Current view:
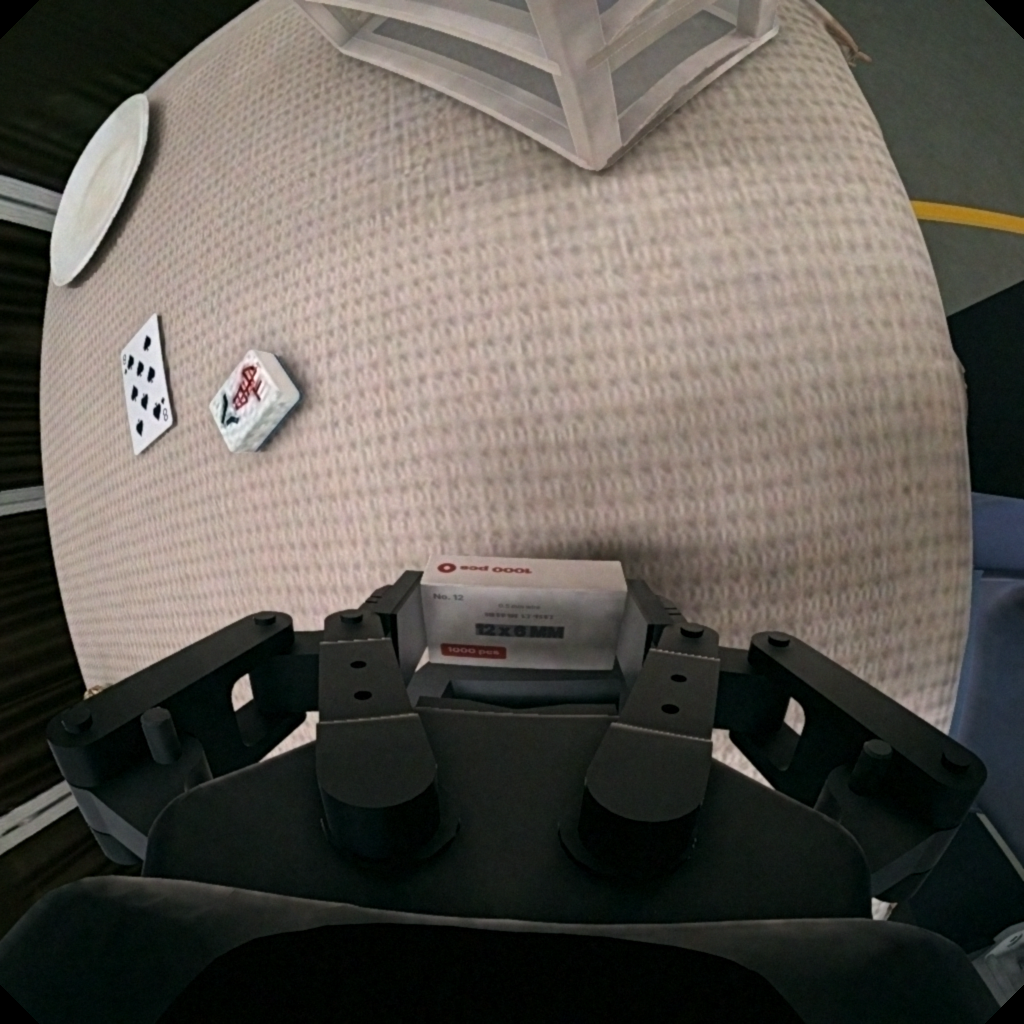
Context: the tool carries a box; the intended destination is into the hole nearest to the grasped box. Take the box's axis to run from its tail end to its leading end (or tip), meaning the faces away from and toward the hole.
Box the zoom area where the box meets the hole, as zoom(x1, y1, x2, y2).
zoom(320, 480, 660, 820)
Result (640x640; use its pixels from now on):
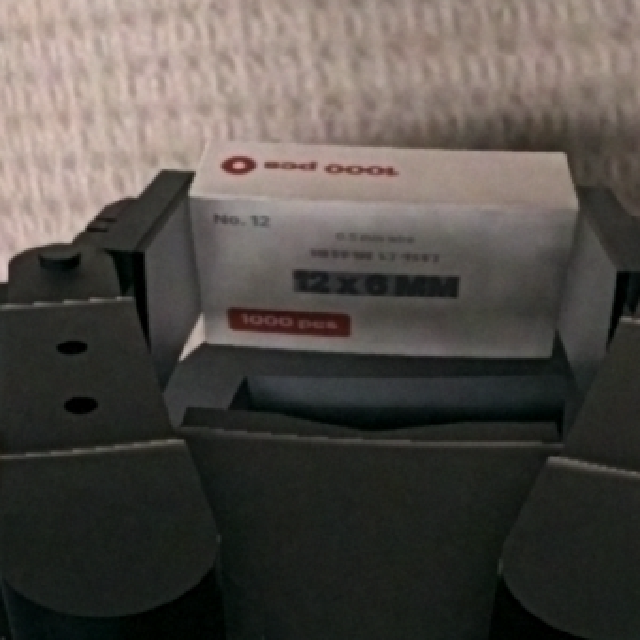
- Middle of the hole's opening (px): (388, 409)
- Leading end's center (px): (379, 323)
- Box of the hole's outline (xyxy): [212, 373, 567, 442]
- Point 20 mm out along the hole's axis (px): (365, 311)
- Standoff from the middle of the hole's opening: 10.4 mm
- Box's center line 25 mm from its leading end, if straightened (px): (350, 190)
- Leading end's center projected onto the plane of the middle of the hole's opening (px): (390, 371)
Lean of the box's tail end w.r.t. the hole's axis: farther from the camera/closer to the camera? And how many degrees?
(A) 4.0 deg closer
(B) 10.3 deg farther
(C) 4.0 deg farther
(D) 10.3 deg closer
D
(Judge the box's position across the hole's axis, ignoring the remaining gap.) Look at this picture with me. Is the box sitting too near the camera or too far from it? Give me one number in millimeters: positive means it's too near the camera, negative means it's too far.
-9.9 mm
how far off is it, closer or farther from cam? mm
farther, 9.9 mm
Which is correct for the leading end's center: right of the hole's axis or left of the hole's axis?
Right
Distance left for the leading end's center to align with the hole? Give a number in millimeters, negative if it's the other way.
+1.8
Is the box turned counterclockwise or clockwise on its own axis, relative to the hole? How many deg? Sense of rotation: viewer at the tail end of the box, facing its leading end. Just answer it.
Counterclockwise, 10.1 deg
